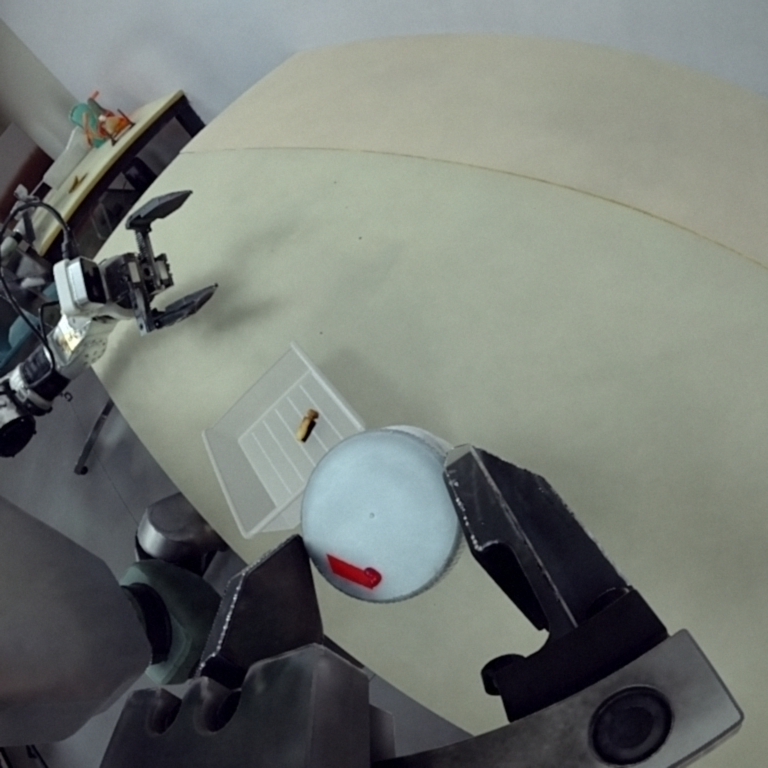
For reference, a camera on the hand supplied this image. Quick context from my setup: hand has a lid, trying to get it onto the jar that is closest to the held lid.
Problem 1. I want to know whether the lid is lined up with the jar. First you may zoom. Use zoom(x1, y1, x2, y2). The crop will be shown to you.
zoom(200, 330, 530, 660)
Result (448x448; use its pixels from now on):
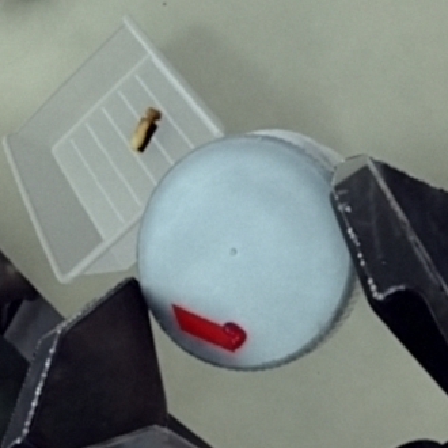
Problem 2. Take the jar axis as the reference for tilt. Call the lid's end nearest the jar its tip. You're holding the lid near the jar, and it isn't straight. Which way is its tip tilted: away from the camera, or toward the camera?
toward
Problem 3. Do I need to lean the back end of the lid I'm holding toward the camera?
Yes.
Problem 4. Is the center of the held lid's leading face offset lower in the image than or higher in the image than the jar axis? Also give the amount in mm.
Lower, 9.6 mm
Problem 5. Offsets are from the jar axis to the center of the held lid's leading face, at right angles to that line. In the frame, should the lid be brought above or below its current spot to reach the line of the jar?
Above
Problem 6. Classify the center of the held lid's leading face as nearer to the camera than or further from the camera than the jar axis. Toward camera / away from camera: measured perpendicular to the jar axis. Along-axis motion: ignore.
Nearer
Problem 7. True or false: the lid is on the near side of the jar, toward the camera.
True
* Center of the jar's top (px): [262, 213]
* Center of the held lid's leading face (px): [252, 252]
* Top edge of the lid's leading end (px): [281, 141]
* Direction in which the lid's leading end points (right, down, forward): [0.41, 0.32, 0.86]
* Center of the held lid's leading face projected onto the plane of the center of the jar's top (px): [274, 256]
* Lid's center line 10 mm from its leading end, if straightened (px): [236, 250]
